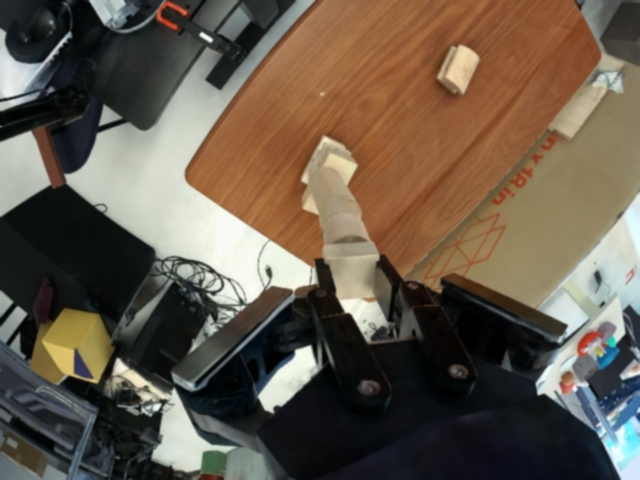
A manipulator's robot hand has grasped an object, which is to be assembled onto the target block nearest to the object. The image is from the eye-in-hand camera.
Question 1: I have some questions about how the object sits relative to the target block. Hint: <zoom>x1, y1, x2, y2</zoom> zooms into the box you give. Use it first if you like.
<zoom>280, 200, 390, 310</zoom>
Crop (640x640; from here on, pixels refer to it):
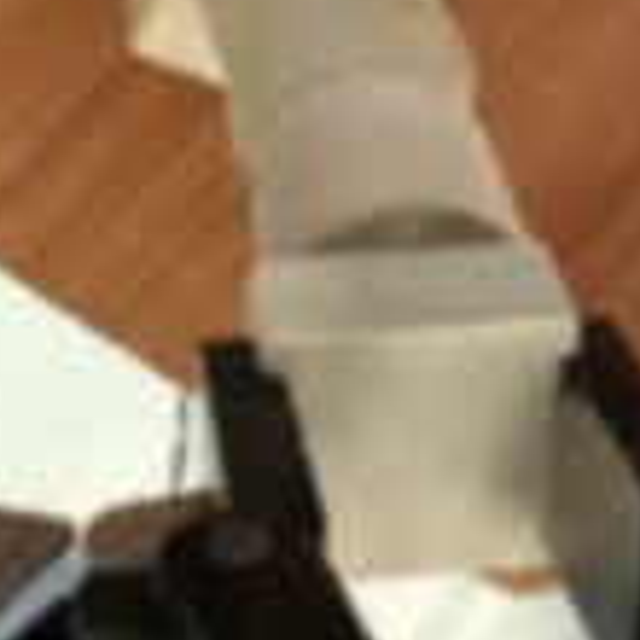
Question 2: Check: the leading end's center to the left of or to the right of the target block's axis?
left
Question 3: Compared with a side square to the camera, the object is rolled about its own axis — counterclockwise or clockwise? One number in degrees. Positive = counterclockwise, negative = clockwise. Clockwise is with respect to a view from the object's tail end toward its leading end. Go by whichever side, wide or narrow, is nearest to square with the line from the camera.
-14
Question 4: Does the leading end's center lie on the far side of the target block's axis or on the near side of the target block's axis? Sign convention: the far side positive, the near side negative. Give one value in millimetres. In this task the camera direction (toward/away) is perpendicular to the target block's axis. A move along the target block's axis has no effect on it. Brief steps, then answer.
Leading end at [392, 373], target block at [409, 329]
Gap along the axis ≈ 3.4 mm
Pushed straight on, it lands at [387, 354]
Its miss has a component of 18.4 px to the far side
Scale that way ≈ 8.11 px/mm
Offset = 18.4 / 8.11 = 2.3 mm
Answer: 2.3
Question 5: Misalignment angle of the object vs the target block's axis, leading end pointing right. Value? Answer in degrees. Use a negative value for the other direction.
-1
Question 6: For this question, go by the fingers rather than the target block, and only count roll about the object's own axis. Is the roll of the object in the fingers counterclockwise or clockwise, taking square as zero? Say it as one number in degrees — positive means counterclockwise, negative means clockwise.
1
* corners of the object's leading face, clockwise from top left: [244, 256], [544, 236], [523, 476], [249, 498]
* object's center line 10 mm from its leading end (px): [408, 433]
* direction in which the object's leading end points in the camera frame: [-0.09, -0.51, 0.86]
